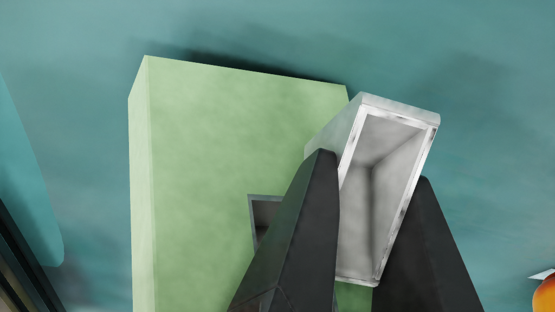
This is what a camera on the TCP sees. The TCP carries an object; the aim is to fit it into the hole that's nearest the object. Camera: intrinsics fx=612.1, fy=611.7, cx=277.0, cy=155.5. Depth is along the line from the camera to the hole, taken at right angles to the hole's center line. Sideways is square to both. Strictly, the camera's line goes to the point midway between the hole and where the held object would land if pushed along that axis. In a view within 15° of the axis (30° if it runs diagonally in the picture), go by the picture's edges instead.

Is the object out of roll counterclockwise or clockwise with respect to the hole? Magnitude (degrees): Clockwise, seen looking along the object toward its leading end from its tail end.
Clockwise, 10°
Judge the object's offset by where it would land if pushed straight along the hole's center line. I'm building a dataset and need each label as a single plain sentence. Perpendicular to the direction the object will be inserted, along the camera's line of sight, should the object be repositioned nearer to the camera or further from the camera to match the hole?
It should be repositioned nearer to the camera.
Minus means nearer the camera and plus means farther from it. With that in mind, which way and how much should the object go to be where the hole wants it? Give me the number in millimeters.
-2 mm
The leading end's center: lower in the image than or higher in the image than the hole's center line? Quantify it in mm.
Higher, 1 mm
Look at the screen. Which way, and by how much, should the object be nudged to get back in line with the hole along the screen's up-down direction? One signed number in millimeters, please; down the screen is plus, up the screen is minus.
+1 mm
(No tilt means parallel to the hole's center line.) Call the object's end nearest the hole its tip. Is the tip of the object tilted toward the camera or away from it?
away
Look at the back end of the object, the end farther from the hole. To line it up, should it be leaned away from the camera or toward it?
Away
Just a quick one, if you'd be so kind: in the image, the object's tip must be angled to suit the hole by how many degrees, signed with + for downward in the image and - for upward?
+3°
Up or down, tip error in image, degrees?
Up 3°
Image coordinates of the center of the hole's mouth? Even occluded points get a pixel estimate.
(293, 258)
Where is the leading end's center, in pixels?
(338, 214)
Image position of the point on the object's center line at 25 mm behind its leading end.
(397, 174)
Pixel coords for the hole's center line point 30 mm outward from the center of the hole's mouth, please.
(350, 210)
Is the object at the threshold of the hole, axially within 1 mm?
No
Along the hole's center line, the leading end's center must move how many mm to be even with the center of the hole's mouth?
23 mm
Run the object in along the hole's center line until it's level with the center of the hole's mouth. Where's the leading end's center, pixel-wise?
(295, 251)
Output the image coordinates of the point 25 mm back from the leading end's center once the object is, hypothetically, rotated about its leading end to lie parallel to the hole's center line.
(398, 163)
